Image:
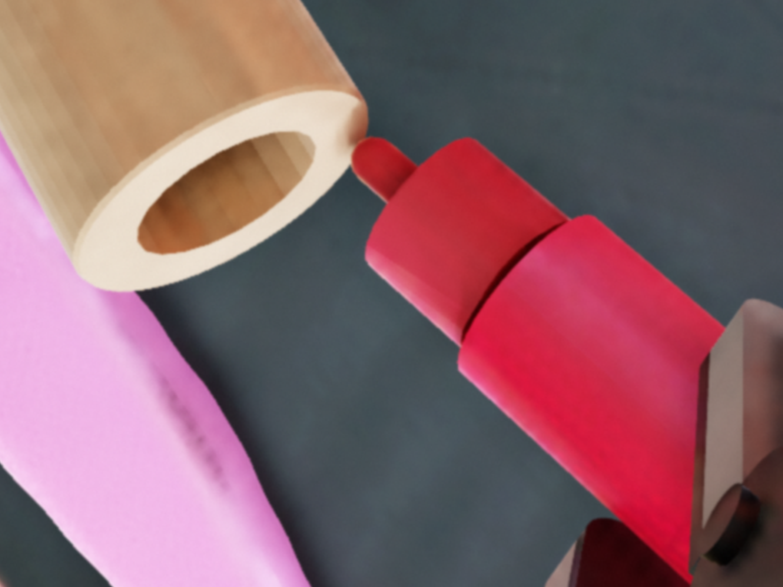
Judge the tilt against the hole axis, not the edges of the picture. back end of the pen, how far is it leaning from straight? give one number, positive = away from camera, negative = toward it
-2°

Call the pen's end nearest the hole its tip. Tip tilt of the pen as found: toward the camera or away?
As found, the tip is tilted 2° away from the camera.

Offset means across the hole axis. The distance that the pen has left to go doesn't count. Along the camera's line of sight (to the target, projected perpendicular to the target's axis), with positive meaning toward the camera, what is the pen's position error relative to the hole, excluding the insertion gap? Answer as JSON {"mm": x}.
{"mm": -5.3}

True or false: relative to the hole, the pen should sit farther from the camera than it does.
False

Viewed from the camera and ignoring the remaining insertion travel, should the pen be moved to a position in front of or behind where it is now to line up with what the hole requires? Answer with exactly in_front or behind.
in_front

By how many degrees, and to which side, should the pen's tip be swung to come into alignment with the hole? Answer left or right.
15 degrees, right

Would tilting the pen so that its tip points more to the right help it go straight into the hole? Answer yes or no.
yes

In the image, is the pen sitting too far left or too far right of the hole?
Right
